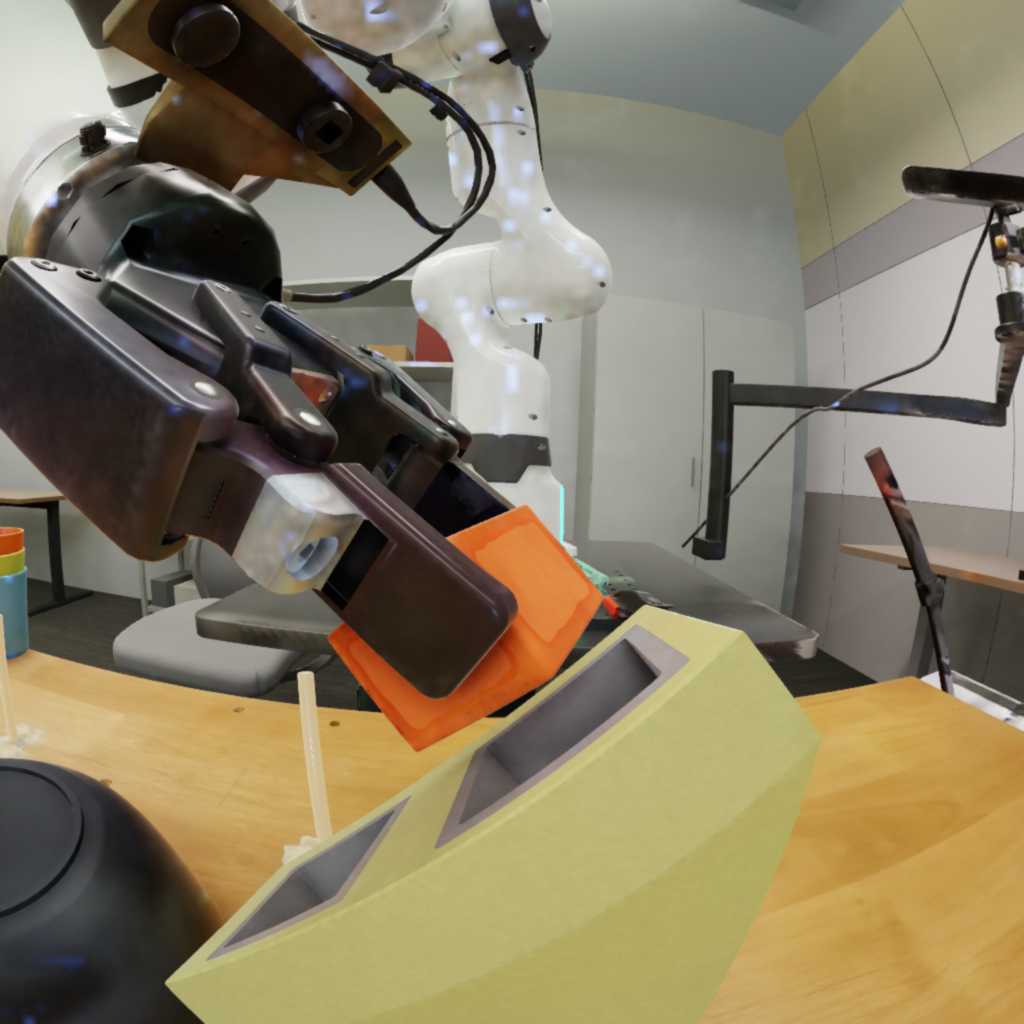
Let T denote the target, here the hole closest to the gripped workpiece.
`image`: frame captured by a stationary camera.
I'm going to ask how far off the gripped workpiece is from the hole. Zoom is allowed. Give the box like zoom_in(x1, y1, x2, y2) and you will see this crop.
zoom_in(330, 490, 770, 930)
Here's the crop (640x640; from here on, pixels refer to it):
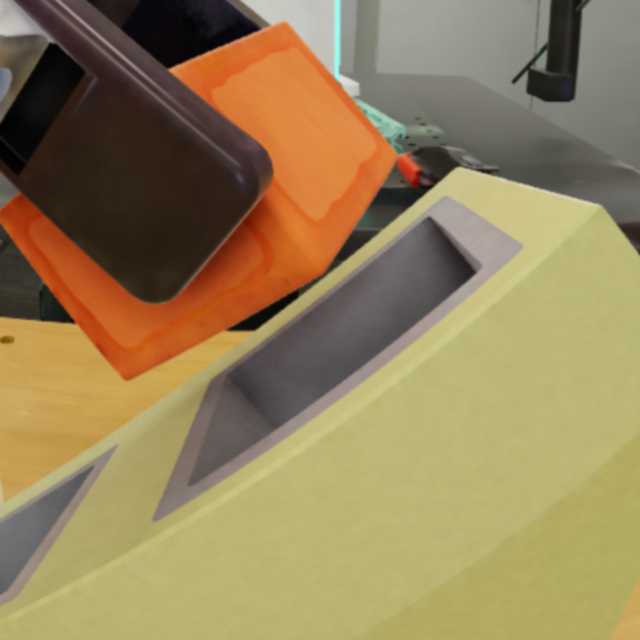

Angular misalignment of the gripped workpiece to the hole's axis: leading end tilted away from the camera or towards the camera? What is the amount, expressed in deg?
3 degrees away

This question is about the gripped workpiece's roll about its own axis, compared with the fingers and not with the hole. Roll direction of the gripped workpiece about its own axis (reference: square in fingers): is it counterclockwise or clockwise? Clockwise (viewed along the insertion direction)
Clockwise

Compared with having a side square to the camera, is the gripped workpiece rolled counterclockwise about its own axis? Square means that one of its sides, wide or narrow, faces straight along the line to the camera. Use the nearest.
No

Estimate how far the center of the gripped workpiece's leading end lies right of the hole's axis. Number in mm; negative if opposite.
-0.4

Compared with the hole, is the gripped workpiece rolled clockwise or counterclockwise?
Clockwise

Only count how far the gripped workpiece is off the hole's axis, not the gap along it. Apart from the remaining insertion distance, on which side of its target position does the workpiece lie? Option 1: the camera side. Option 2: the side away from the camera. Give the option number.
2

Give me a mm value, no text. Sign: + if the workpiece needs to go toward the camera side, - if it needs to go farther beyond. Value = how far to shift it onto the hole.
7.2

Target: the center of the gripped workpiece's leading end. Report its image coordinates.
(270, 269)

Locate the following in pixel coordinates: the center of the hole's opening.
(330, 333)

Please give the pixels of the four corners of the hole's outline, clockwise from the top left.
(227, 373), (428, 215), (490, 262), (185, 490)

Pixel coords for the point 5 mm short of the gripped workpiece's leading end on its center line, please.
(248, 242)

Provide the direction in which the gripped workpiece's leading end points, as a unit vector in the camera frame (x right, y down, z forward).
[0.62, 0.78, -0.10]

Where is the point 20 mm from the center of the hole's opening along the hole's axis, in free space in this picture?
(233, 220)

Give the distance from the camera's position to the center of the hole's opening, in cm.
10.0 cm

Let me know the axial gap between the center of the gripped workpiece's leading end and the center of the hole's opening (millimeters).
11.1

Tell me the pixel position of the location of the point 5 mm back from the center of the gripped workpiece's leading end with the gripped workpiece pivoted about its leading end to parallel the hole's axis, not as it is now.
(247, 242)

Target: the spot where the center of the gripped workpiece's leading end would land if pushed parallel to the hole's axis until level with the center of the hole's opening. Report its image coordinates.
(320, 327)

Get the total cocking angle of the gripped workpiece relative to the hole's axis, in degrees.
3
